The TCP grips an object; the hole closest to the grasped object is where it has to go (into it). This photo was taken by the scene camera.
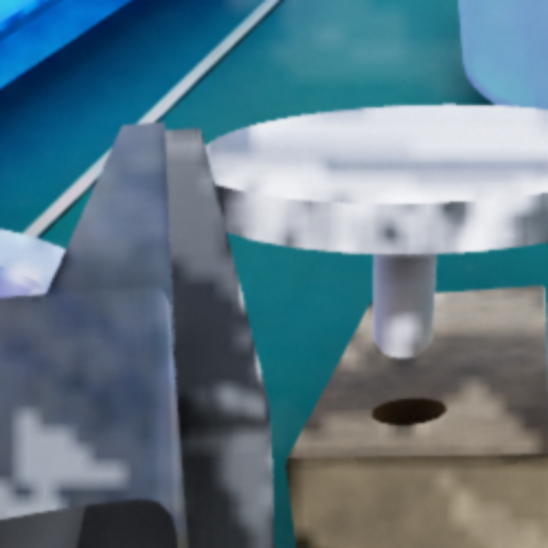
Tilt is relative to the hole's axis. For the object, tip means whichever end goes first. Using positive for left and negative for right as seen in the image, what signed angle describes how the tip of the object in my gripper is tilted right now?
6°
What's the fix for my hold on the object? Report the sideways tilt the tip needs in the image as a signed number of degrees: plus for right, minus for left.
6°
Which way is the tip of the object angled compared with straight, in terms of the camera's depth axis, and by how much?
Away from the camera, 5°
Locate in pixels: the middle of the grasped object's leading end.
[402, 350]
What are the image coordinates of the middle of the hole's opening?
[408, 411]
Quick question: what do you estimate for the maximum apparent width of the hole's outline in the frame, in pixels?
76
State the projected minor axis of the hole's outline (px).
26
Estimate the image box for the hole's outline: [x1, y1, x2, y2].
[371, 398, 446, 425]
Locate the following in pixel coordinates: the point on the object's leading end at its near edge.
[402, 361]
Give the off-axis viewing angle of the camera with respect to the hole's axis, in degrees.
69
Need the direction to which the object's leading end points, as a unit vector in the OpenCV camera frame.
[0.07, 0.90, 0.43]
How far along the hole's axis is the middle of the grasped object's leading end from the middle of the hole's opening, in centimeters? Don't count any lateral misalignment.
0.5 cm
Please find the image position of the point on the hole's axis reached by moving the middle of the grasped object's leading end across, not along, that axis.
[403, 357]
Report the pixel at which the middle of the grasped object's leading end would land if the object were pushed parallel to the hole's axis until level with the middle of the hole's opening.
[406, 403]
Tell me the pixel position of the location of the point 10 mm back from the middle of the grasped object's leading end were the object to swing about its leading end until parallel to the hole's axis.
[391, 227]
